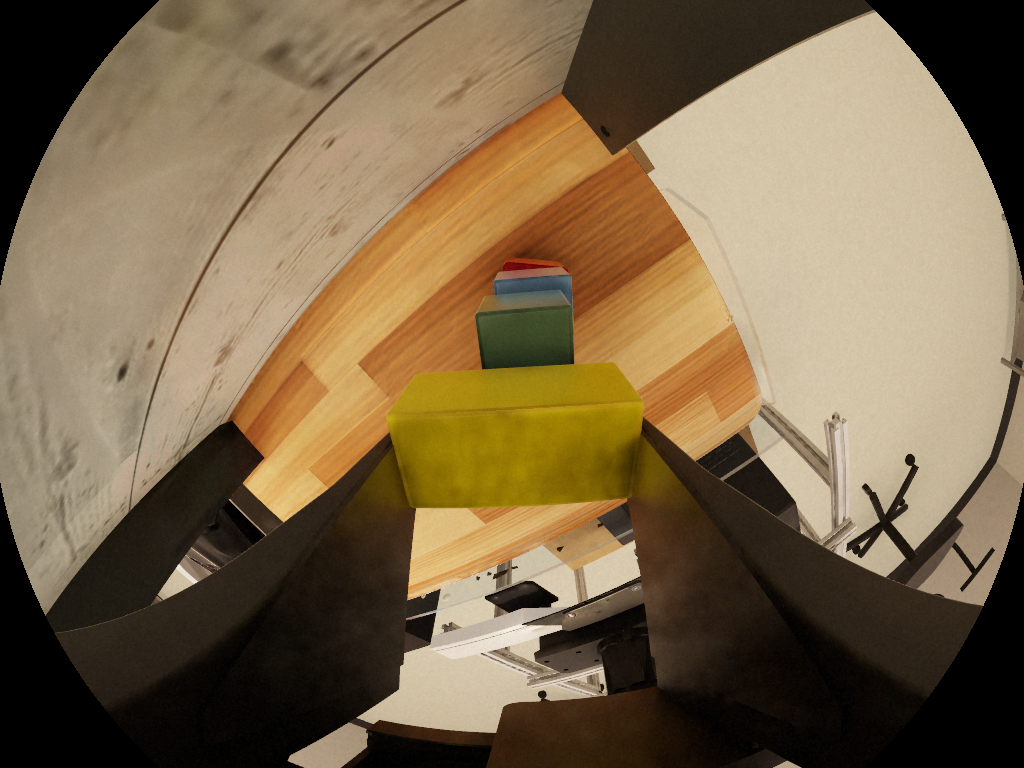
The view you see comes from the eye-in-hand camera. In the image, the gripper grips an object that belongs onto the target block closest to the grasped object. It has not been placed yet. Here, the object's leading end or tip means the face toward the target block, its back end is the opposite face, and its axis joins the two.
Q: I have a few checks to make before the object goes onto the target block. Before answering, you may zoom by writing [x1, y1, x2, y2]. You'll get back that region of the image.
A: [340, 260, 620, 540]
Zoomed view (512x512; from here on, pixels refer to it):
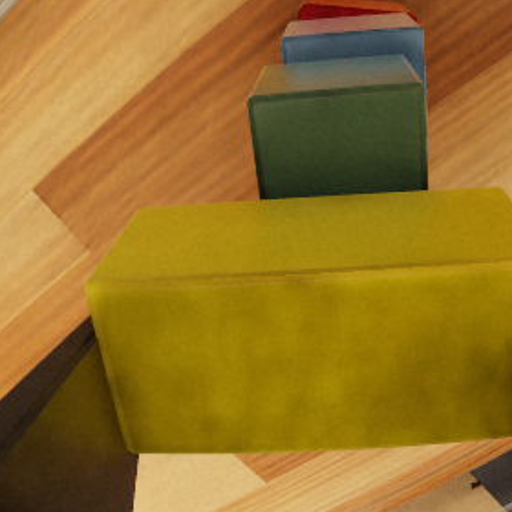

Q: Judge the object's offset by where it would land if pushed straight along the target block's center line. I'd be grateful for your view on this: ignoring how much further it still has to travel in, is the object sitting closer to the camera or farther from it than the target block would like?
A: farther

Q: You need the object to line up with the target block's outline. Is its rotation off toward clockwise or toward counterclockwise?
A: It's off toward clockwise.

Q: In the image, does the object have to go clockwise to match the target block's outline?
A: No.

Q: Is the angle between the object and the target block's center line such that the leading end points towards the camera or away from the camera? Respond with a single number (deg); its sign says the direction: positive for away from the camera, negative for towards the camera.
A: 2

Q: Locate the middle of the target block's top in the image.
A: [342, 174]

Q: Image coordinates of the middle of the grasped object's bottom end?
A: [323, 275]

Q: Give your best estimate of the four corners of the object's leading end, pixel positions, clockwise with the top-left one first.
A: [136, 205], [503, 184], [495, 336], [164, 353]

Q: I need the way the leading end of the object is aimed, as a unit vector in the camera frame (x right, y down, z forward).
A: [0.01, -0.38, 0.93]

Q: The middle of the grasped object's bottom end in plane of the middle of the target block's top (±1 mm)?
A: no

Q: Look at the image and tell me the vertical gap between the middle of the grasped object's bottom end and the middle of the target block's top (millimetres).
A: 7 mm

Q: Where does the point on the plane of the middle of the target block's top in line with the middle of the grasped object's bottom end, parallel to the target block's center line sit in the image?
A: [324, 256]

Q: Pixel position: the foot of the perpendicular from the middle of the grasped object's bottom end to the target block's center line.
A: [343, 189]
